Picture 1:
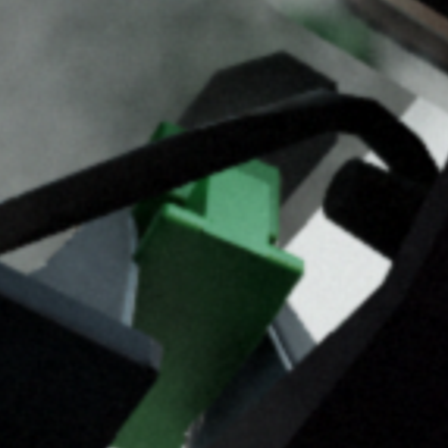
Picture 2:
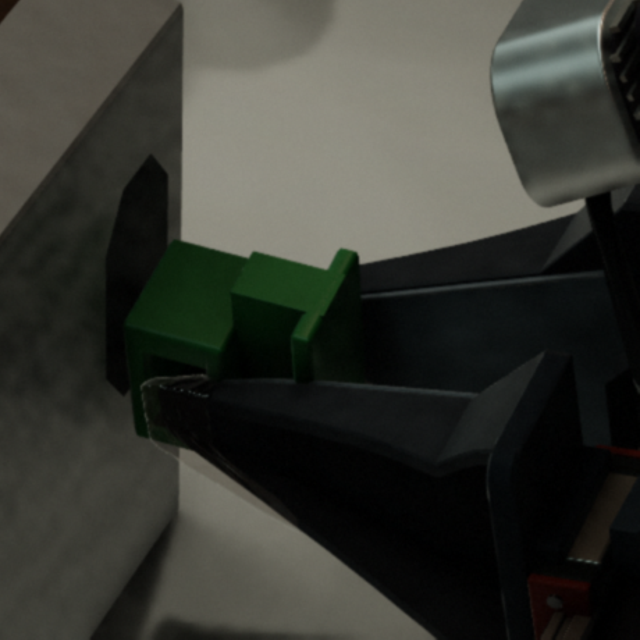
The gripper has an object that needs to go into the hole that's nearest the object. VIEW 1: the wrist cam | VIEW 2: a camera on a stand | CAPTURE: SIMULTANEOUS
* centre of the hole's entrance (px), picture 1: [233, 160]
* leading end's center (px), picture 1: [186, 202]
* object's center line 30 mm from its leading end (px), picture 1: [170, 331]
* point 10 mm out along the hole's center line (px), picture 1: [228, 197]
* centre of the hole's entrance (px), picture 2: [137, 277]
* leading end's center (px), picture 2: [152, 336]
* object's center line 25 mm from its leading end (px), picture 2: [290, 373]
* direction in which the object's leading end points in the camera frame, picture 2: [-0.91, -0.24, 0.33]
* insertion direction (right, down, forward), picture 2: [-0.90, -0.29, 0.33]
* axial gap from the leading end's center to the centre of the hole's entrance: 4.3 mm
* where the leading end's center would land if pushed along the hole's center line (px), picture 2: [128, 329]
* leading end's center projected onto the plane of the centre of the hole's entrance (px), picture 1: [190, 186]
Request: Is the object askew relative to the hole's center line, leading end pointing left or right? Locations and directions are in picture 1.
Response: left
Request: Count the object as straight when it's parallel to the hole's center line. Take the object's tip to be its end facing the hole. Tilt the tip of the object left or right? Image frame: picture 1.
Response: Right
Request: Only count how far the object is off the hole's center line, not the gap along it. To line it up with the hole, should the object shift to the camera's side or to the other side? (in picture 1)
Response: the camera's side
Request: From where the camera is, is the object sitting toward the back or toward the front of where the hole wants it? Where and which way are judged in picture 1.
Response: back
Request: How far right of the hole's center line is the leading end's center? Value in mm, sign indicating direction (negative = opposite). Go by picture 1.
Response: -6.6
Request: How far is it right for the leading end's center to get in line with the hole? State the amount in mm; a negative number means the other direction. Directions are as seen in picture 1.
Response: 6.6
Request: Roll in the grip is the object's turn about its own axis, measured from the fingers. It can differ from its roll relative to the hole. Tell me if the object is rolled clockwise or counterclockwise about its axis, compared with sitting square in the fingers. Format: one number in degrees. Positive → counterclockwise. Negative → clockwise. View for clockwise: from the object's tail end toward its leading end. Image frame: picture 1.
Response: 6
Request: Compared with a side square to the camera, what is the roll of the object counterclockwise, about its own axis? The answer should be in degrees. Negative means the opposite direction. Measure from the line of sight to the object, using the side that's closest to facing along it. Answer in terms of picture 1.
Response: -19
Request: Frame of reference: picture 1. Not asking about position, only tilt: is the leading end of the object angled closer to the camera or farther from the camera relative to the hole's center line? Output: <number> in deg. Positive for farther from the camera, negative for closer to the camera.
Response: 1
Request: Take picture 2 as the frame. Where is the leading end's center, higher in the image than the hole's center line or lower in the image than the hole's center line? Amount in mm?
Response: lower, 8.7 mm
